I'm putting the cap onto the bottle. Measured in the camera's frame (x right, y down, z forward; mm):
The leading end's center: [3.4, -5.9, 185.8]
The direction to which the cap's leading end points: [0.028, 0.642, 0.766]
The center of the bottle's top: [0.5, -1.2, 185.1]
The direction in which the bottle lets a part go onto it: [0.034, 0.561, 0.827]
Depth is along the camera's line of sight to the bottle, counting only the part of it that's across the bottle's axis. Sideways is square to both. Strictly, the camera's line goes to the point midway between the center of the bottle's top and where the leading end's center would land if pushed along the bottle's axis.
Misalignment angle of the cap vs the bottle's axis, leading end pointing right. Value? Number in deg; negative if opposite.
-1
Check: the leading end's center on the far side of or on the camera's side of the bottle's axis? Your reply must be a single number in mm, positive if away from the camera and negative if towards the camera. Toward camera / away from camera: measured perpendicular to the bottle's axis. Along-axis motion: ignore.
4.1
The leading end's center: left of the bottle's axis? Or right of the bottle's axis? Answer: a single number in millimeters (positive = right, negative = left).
3.2
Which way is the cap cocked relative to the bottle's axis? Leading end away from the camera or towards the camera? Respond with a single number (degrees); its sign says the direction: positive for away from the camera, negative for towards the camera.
-6
